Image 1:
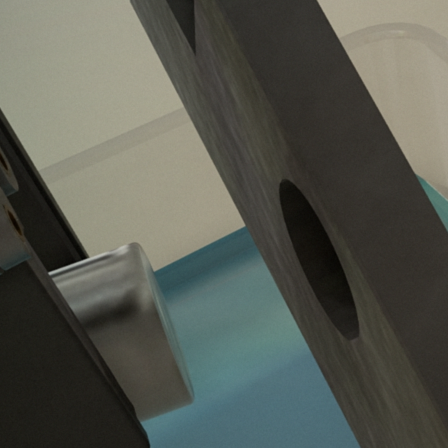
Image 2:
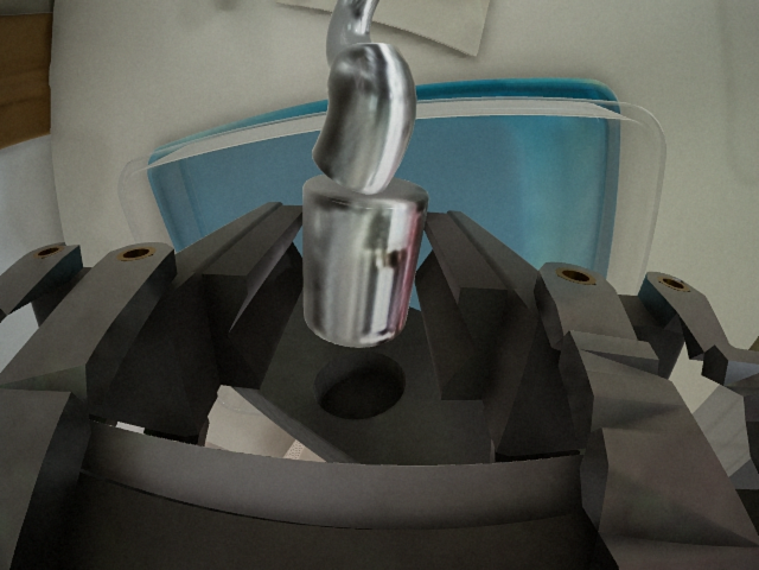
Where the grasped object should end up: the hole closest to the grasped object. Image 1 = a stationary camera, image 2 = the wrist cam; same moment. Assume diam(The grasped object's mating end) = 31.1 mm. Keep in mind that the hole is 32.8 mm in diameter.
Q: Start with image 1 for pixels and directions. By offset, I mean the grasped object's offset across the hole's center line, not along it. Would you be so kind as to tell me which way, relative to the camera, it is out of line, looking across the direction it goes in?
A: Away from the camera
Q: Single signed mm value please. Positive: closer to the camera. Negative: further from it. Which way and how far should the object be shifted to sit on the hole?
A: 2.1
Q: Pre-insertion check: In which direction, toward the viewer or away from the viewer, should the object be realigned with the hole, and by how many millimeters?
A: Toward the viewer, 2.1 mm
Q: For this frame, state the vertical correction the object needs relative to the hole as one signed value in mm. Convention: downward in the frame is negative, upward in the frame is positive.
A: -1.0 mm
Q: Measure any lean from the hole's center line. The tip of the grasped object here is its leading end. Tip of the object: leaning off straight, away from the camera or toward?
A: Toward
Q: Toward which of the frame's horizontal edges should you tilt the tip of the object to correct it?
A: Toward the top edge
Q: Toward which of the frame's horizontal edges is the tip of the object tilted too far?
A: Toward the bottom edge
